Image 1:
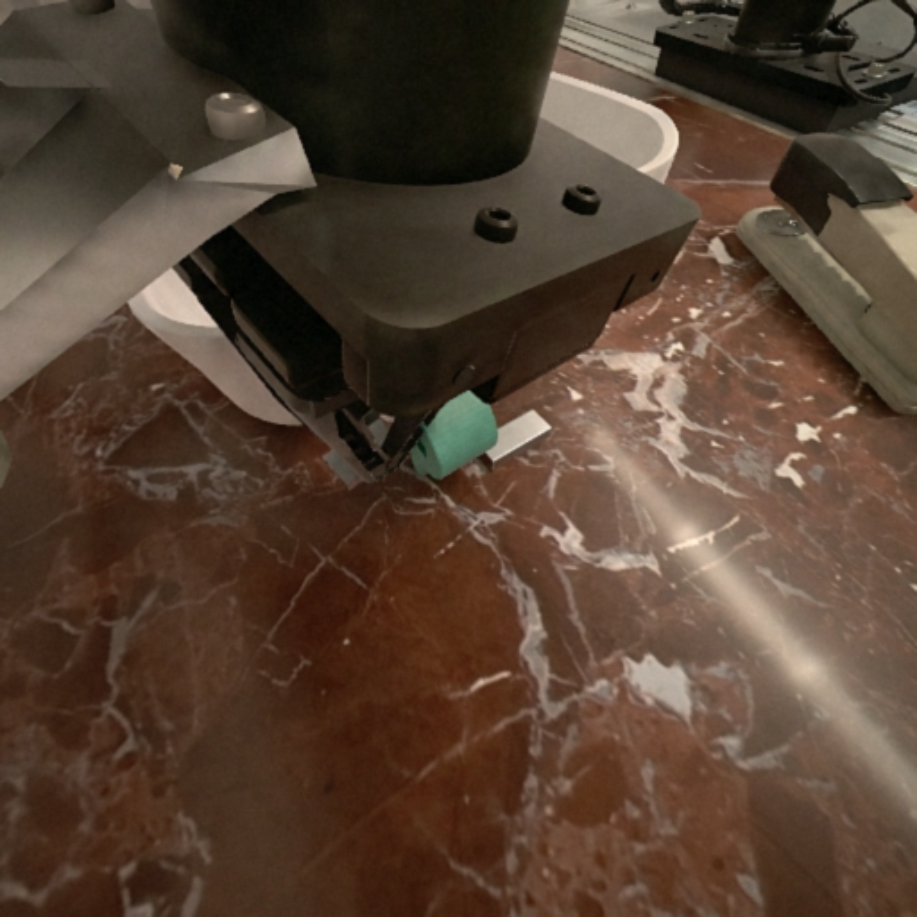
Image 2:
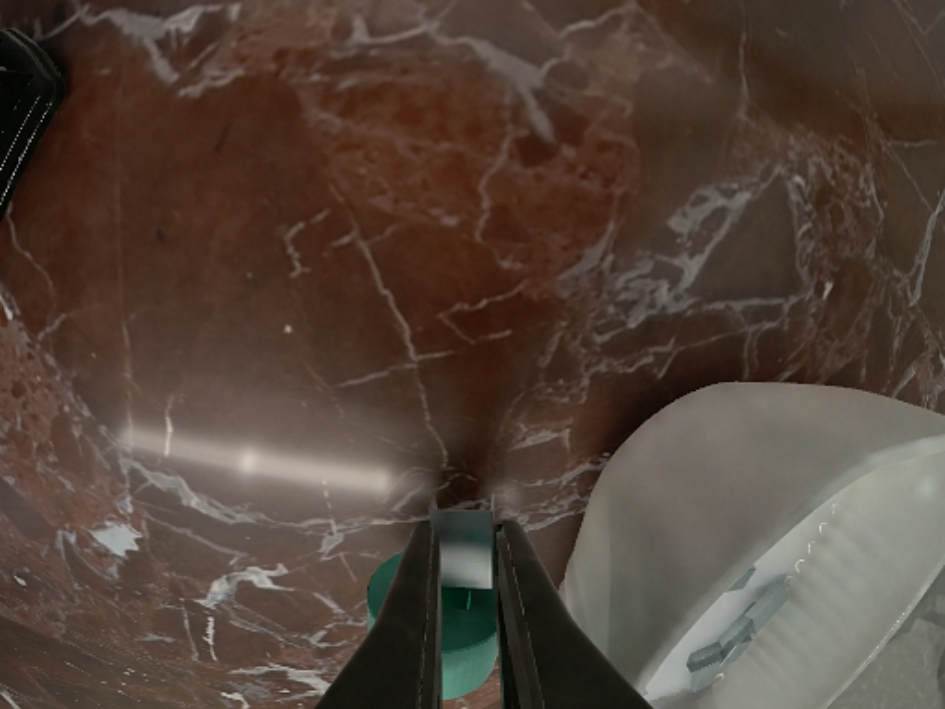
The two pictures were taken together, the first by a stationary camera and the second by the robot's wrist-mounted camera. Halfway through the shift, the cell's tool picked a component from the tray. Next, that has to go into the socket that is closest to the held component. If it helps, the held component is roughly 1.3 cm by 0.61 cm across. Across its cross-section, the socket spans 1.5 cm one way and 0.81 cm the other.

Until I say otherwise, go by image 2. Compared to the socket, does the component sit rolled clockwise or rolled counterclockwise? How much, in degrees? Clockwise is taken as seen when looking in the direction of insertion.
2 deg clockwise
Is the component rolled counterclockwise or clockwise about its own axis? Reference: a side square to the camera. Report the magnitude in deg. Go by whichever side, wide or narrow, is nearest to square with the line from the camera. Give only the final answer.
8 deg clockwise
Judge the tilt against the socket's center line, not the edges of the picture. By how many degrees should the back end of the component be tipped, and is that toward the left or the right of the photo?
9°, toward the right.
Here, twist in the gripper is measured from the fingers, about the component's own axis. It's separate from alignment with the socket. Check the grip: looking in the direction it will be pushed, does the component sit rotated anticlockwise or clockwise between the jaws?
It sits rotated clockwise between the jaws.
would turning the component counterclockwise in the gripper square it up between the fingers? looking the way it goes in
yes
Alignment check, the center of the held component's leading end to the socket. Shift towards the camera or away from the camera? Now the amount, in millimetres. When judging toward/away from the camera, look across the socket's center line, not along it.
0.8 mm towards
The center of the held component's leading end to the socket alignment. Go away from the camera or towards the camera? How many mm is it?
0.8 mm towards
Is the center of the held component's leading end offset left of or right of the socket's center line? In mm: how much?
6.0 mm right
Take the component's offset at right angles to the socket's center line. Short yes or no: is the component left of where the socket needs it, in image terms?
No
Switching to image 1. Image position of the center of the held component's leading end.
(390, 433)
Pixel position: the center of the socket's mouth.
(414, 437)
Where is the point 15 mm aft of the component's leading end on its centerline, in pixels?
(356, 459)
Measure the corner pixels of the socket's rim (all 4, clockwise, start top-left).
(402, 415), (426, 448), (426, 458), (403, 426)
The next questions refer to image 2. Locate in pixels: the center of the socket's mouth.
(438, 593)
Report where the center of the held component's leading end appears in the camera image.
(466, 577)
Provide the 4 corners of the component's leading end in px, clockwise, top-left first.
(441, 567), (495, 569), (494, 588), (437, 585)
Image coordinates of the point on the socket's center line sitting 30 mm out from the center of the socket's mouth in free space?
(449, 497)
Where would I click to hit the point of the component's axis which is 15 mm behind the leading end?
(463, 531)
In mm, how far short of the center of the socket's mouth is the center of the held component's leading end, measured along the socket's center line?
6.2 mm
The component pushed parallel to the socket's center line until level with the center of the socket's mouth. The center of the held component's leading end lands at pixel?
(464, 594)
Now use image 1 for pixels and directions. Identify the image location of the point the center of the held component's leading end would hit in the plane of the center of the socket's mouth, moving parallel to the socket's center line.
(405, 425)
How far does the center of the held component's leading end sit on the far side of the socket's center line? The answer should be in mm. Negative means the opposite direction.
3.1
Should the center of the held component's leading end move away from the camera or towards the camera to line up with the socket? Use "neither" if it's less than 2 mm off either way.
Towards
